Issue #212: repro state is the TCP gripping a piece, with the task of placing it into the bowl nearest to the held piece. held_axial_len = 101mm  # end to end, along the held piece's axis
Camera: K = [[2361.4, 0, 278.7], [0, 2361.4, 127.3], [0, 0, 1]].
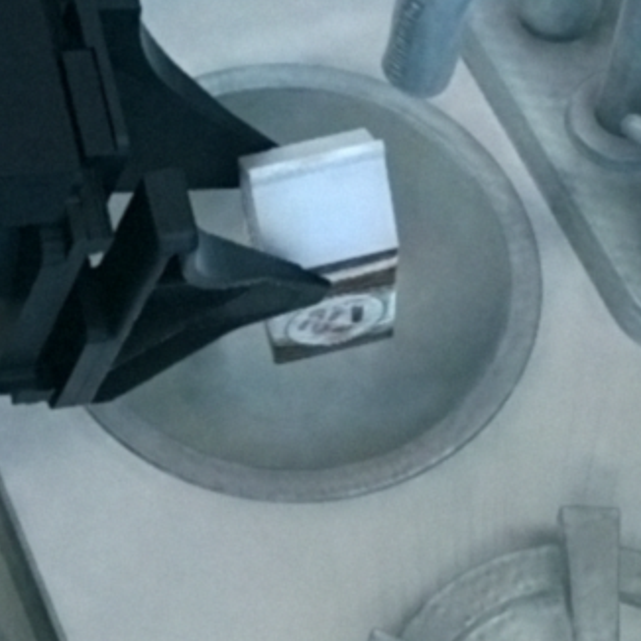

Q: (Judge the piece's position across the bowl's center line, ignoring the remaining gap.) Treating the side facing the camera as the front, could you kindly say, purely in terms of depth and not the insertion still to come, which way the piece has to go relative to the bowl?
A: Toward the back
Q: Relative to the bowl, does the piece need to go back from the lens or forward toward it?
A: Back from the lens, 16 mm.
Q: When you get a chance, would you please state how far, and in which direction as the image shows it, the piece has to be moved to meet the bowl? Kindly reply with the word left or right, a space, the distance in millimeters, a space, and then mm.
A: left 10 mm
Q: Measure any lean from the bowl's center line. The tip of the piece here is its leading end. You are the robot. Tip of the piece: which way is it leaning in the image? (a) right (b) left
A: a
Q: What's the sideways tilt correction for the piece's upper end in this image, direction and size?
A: Right, 3.0°
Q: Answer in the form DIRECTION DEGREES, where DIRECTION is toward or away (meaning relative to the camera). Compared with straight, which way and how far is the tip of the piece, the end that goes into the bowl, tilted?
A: away 9.0
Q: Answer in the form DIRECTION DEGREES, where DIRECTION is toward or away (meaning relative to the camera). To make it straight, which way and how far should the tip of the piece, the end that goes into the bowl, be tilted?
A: toward 9.0
